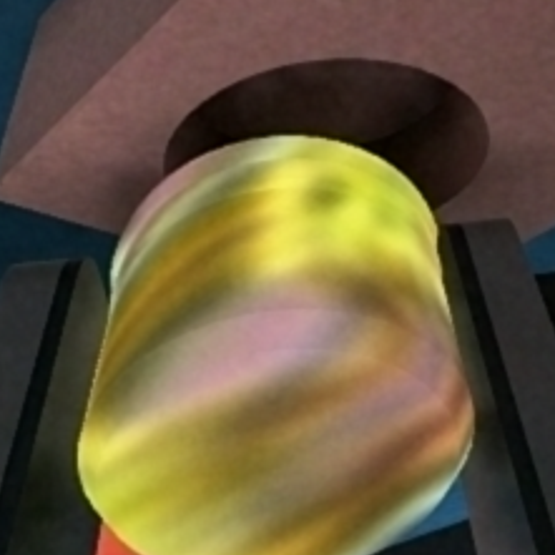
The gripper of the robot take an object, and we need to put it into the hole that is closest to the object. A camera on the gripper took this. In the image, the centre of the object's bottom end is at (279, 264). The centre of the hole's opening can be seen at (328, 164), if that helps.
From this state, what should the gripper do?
Tilt the object's rear end 20.4 degrees away from the camera, pivoting on its leading end. Move the object 5.9 mm right and 5.5 mm toward the camera. Then push it straight in.
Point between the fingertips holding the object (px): (277, 347)
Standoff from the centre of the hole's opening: 8.9 mm
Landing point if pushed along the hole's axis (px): (278, 193)
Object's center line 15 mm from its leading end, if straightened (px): (281, 413)
